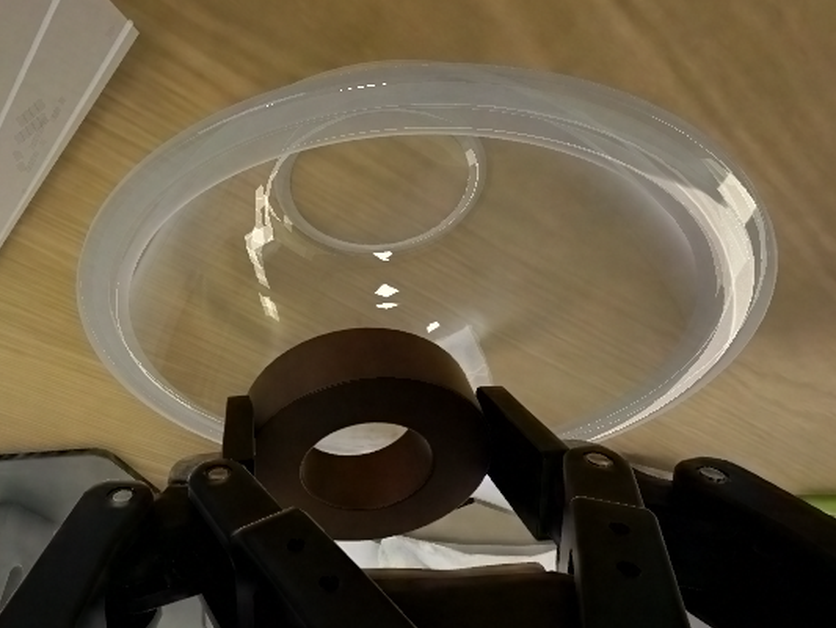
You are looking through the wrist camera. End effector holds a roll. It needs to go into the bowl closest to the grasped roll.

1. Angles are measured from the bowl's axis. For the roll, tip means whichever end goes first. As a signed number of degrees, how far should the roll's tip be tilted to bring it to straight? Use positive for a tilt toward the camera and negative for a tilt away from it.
+15°

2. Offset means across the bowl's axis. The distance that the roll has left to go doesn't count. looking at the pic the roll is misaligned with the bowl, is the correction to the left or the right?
to the right

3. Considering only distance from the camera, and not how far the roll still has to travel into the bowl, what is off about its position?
It is too far from the camera

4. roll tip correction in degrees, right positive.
9
